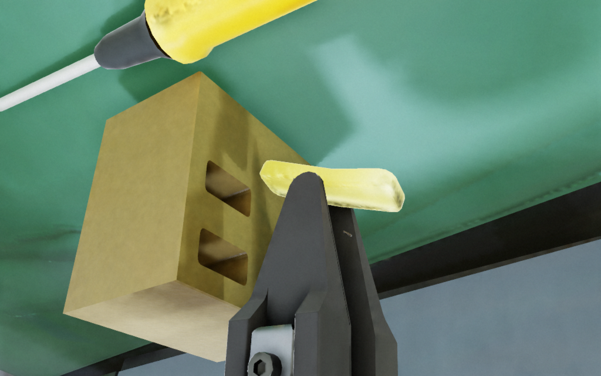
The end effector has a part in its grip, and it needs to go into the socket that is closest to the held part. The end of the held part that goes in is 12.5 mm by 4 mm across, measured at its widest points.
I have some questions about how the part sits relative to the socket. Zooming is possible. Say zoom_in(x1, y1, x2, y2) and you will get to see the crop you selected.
zoom_in(210, 20, 500, 310)
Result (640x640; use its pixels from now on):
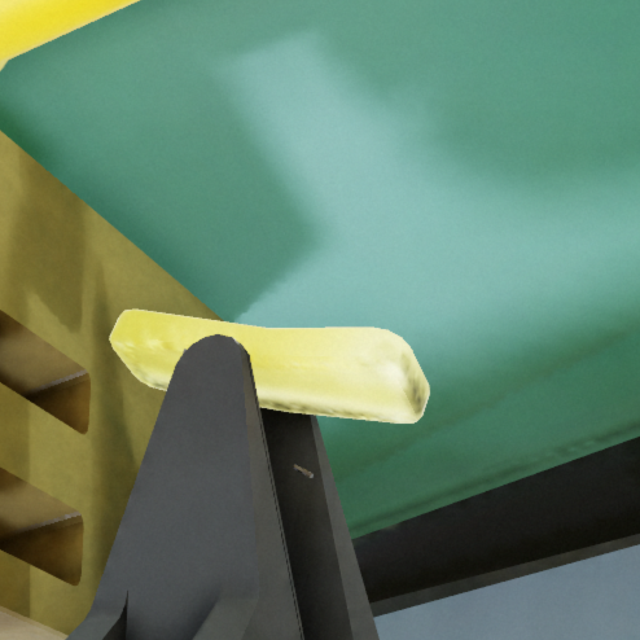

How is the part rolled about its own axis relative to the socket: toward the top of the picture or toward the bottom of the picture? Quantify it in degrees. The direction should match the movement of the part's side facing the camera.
up, 6°

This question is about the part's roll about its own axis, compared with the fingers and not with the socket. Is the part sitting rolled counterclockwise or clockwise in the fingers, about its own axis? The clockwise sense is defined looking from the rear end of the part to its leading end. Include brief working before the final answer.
Across its leading end, its midline runs from (120, 363) to (134, 333)
Square in the fingers, that would run from (122, 365) to (132, 332)
So it's rolled about 11° clockwise
Final answer: clockwise

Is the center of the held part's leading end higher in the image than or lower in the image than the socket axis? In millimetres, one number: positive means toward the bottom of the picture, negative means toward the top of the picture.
0.7

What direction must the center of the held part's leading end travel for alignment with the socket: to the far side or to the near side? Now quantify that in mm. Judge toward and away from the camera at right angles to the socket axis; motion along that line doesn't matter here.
near side, 2.3 mm

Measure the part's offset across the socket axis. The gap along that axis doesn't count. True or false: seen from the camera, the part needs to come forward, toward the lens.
True

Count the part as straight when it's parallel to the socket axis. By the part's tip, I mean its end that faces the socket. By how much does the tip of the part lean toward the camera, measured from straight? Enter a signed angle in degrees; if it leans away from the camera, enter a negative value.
-9°

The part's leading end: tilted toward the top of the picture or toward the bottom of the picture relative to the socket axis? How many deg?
up, 22°

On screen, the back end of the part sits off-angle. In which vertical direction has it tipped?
Down

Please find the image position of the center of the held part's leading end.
(127, 348)

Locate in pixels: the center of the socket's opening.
(42, 373)

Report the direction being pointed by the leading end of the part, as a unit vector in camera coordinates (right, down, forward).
[-0.83, -0.11, 0.54]

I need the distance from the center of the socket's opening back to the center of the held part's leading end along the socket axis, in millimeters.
10.4 mm

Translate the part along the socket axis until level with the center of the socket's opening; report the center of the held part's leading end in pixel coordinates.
(55, 375)
